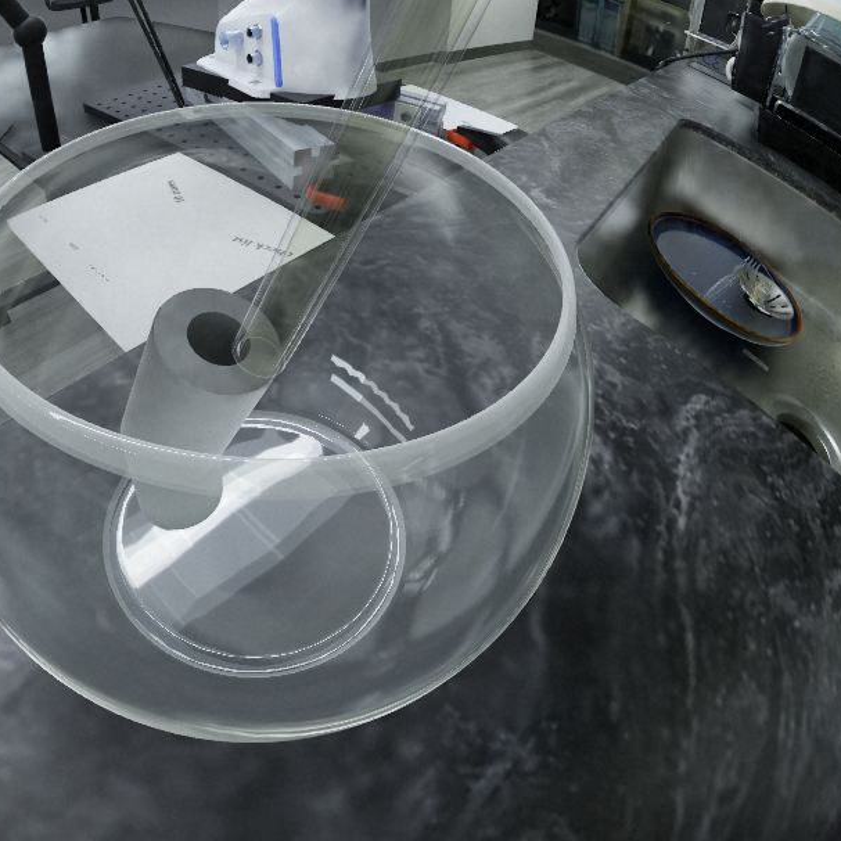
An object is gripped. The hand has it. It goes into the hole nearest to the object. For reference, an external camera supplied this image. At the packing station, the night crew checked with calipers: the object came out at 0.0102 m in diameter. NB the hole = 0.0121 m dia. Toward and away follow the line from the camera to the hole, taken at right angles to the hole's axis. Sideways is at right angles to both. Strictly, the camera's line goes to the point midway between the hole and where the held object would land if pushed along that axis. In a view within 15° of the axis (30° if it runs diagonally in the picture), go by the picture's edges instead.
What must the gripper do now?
Shift the object 7.8 mm left. Then push it straight in.
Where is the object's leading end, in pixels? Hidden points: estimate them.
[258, 355]
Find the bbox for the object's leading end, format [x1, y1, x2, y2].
[231, 332, 285, 378]
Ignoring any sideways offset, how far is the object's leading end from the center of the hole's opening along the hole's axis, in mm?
1.2 mm
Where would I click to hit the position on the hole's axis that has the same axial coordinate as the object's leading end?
[220, 334]
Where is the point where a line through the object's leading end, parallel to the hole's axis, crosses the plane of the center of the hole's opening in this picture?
[256, 358]
